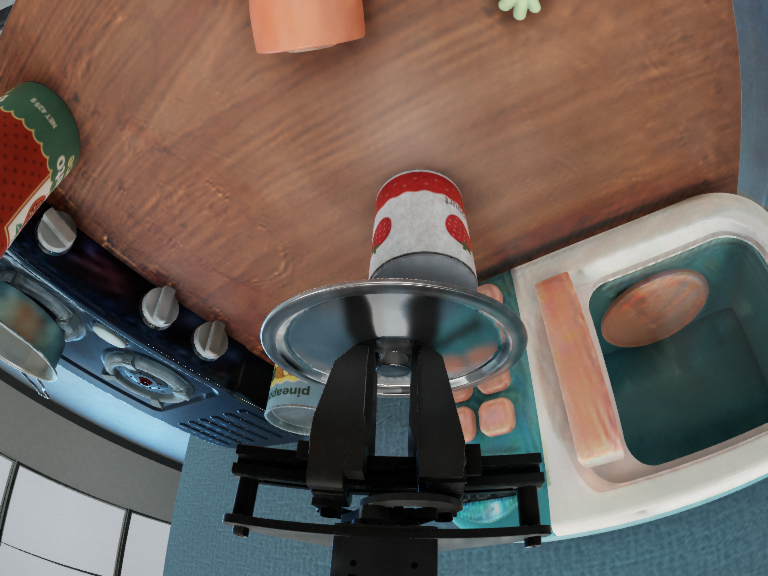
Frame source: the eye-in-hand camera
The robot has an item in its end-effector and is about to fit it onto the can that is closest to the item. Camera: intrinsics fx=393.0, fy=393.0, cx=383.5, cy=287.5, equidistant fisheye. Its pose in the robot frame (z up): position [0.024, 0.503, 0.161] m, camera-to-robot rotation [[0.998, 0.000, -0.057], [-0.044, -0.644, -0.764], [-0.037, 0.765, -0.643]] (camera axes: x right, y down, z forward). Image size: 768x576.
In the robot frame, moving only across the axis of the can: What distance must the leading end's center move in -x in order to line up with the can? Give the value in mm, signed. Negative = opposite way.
-11.5

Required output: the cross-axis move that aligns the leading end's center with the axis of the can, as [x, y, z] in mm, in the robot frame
[11.5, 3.6, 0.0]

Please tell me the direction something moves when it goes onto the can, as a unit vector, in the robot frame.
[0.00, 0.00, -1.00]

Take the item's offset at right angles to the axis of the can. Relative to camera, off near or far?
Far

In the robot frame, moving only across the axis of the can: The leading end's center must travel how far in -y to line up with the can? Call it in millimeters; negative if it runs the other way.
-3.6

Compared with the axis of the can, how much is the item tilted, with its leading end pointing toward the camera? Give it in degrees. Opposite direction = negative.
6.3

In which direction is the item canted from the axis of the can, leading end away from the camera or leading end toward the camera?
toward

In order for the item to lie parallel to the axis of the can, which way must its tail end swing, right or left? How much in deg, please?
0.0°

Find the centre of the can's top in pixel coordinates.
[423, 295]

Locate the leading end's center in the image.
[393, 348]

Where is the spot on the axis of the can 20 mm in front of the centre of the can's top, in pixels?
[424, 337]

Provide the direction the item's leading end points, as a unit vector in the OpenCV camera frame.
[0.03, -0.83, 0.56]

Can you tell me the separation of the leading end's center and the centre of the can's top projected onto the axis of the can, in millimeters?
22.6

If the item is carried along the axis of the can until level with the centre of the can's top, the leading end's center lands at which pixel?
[395, 301]
